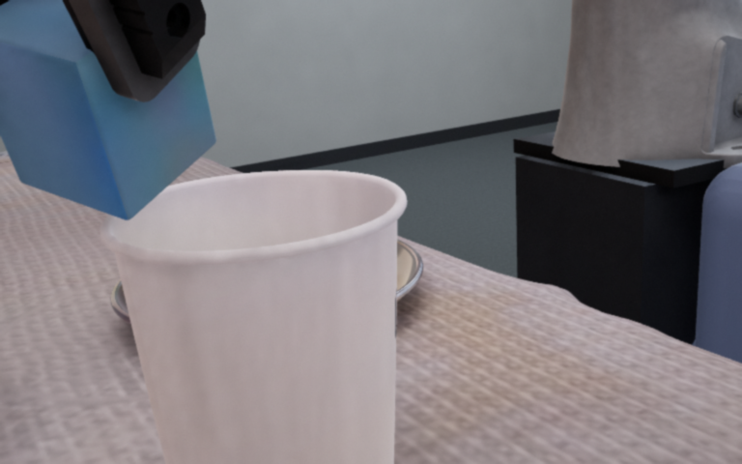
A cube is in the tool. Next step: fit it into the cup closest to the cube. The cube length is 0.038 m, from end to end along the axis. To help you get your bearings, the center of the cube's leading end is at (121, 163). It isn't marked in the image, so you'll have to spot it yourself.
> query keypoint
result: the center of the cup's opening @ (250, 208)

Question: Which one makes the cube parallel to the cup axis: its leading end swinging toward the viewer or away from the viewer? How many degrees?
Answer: Toward, 25°
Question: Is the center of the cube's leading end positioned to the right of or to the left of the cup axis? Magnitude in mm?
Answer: Left, 27.9 mm
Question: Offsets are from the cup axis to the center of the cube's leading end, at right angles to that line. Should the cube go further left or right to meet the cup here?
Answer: right
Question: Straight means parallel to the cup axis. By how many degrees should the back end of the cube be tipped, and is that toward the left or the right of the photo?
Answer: 5°, toward the right.
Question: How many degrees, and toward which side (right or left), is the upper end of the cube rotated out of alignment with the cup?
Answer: 5° to the left
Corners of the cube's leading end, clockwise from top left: (19, 184), (115, 112), (219, 143), (129, 224)
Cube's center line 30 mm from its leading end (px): (84, 45)
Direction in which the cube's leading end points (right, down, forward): [0.05, 0.75, 0.67]
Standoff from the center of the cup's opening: 14.1 mm
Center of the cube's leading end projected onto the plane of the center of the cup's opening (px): (131, 221)
